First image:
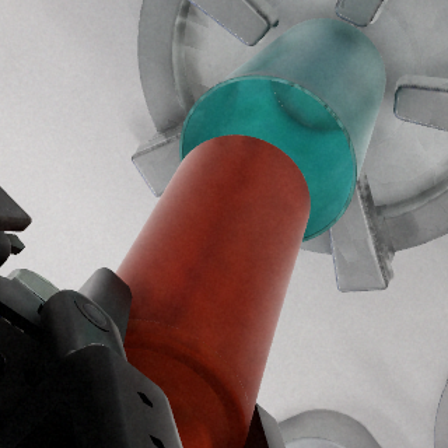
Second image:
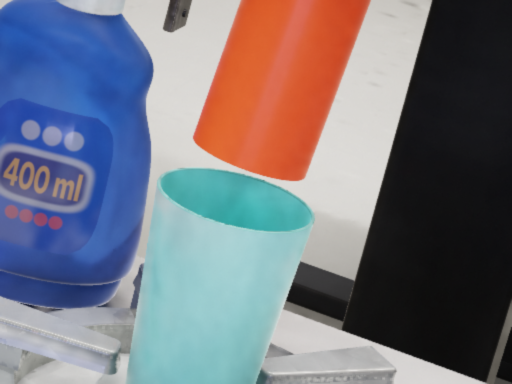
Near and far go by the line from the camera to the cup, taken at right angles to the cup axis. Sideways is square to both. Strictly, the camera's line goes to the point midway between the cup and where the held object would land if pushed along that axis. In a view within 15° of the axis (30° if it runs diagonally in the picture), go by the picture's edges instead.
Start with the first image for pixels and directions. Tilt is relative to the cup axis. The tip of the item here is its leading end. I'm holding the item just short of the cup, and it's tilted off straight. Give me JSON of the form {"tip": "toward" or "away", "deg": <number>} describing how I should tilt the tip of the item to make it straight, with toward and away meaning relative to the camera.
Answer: {"tip": "toward", "deg": 4}
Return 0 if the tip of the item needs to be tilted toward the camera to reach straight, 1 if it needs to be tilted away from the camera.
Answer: 0
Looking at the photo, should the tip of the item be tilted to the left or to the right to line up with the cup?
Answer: To the right.
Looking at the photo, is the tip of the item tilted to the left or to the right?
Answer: To the left.
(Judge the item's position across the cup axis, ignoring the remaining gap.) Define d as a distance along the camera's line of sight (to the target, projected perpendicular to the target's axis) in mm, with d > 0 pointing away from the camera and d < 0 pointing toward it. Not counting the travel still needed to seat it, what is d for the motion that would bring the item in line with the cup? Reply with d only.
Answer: -4
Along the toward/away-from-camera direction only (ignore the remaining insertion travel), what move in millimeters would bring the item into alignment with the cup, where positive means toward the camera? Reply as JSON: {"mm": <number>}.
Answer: {"mm": 4}
